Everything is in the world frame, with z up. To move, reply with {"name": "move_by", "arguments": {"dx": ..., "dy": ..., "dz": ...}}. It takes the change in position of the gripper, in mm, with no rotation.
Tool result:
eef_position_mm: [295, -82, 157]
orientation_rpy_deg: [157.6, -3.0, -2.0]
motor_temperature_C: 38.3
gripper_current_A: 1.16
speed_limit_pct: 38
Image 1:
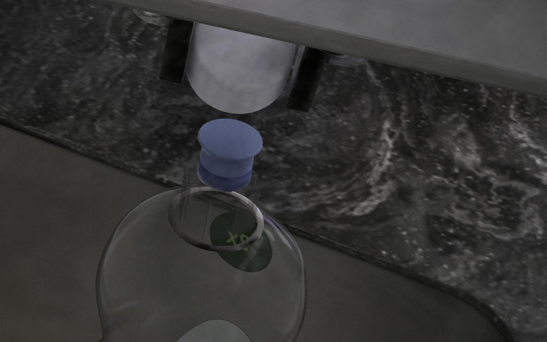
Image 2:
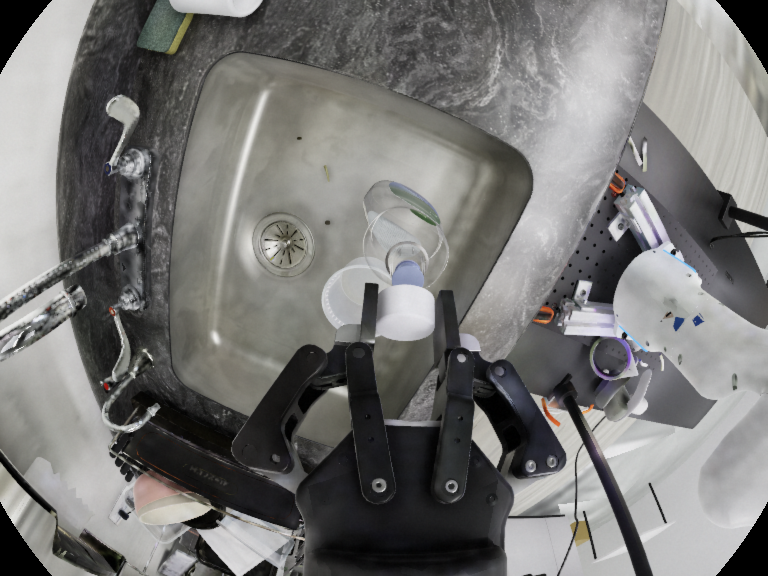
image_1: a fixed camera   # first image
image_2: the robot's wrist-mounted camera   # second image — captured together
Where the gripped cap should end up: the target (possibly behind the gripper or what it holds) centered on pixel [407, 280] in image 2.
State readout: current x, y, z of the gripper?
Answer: [295, -82, 157]
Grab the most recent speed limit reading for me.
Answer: 38%
